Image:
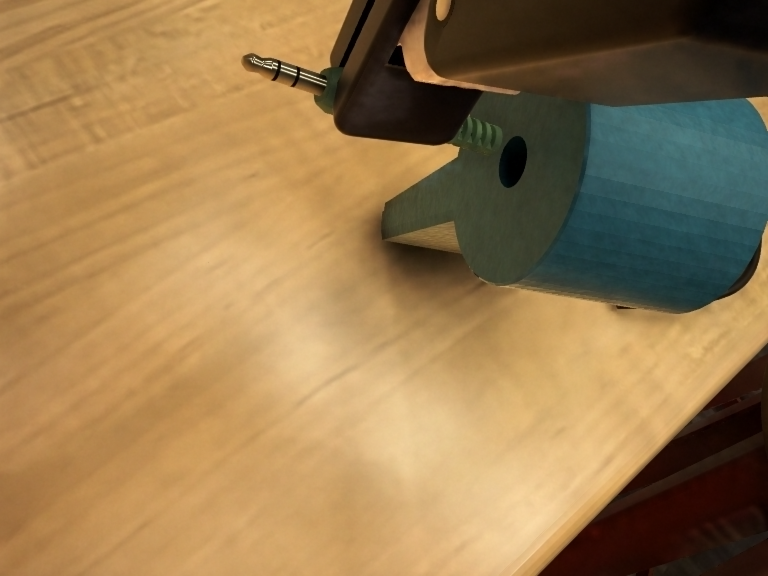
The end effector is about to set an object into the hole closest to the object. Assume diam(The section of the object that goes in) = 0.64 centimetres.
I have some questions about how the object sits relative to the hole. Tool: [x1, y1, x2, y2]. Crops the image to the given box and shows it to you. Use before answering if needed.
[430, 50, 580, 200]
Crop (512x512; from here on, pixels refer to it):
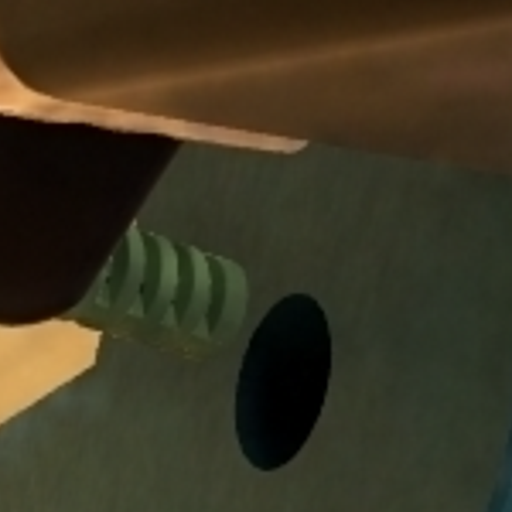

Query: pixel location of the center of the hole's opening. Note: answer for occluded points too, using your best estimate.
(282, 382)

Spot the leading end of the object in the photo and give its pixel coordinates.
(216, 311)

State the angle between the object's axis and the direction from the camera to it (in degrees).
56

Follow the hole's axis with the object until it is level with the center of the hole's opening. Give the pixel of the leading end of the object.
(296, 330)

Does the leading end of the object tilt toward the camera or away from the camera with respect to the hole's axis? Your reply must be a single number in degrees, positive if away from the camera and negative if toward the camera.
5

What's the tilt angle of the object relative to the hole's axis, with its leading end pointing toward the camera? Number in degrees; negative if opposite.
-5

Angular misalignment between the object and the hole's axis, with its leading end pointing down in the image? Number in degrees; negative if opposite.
4

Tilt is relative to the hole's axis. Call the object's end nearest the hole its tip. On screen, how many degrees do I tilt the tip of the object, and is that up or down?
4°, up
